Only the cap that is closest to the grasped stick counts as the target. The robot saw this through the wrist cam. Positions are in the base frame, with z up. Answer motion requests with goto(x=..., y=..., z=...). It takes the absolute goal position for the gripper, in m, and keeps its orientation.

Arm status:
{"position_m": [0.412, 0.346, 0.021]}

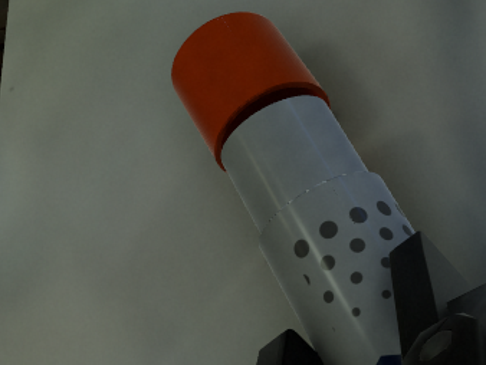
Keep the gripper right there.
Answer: goto(x=0.412, y=0.346, z=0.021)
